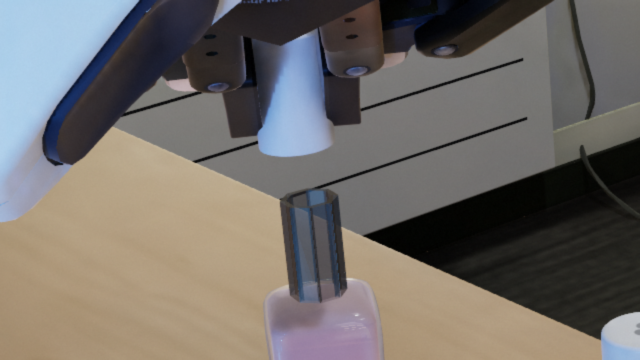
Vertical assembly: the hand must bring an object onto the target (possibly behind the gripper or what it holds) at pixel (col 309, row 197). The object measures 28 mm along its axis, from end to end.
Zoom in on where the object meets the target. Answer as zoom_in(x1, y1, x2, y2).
zoom_in(170, 10, 460, 300)
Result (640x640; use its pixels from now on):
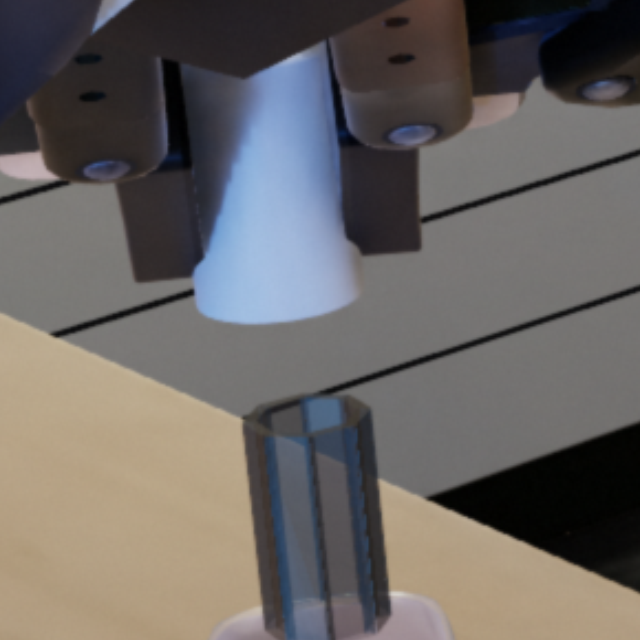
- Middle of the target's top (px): (306, 414)
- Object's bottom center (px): (280, 296)
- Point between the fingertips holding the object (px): (265, 165)
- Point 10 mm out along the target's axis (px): (297, 325)
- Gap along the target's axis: 0.013 m
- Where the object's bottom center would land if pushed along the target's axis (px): (293, 409)
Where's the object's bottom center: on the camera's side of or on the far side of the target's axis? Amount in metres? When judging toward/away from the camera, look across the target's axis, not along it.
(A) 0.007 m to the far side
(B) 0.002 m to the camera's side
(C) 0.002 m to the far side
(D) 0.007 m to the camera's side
C
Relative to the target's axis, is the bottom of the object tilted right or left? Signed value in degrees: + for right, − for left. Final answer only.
0
